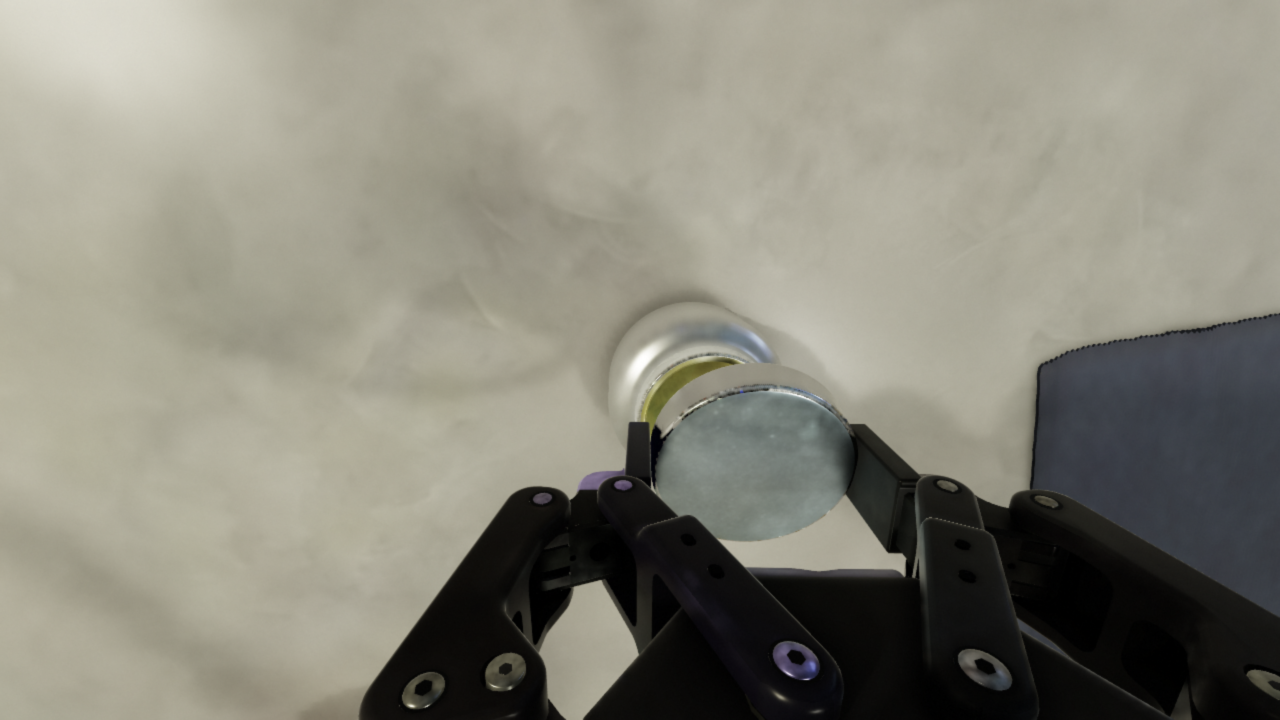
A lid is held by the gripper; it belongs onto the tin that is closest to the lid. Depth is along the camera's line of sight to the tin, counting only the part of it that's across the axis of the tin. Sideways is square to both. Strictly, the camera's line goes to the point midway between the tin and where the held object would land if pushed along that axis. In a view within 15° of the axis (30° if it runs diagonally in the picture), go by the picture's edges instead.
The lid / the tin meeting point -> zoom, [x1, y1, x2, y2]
[570, 280, 890, 600]
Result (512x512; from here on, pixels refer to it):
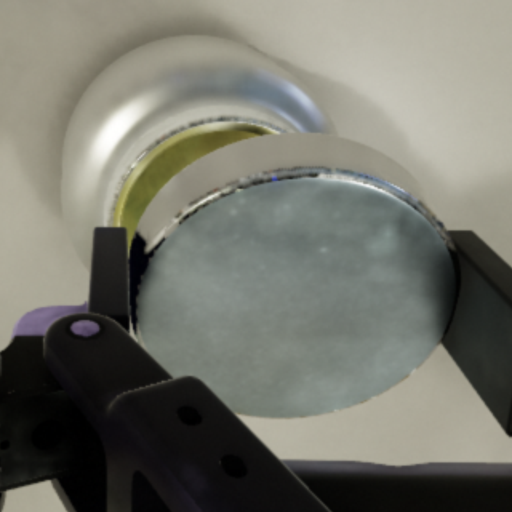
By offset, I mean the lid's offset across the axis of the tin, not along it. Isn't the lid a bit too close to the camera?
Yes
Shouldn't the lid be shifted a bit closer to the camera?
No
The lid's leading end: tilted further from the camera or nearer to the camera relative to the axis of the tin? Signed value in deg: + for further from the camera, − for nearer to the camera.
-10
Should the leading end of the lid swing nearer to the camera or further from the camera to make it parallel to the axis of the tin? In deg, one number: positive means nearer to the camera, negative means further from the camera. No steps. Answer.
-10
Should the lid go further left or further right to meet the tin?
left
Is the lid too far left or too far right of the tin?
right
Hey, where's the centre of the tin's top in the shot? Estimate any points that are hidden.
x=223, y=229
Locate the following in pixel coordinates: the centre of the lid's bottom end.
x=282, y=264
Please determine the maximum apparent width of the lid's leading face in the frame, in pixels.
313 px
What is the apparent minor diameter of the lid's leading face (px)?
240 px
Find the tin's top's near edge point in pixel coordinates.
x=168, y=131
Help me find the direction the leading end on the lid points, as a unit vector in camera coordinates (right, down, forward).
[0.02, -0.49, 0.87]
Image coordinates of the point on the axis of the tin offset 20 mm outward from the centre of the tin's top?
x=240, y=264
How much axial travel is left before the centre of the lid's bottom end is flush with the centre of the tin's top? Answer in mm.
36 mm
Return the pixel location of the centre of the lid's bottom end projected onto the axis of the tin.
x=257, y=296
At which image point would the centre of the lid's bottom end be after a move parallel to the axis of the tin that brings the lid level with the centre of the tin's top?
x=244, y=202
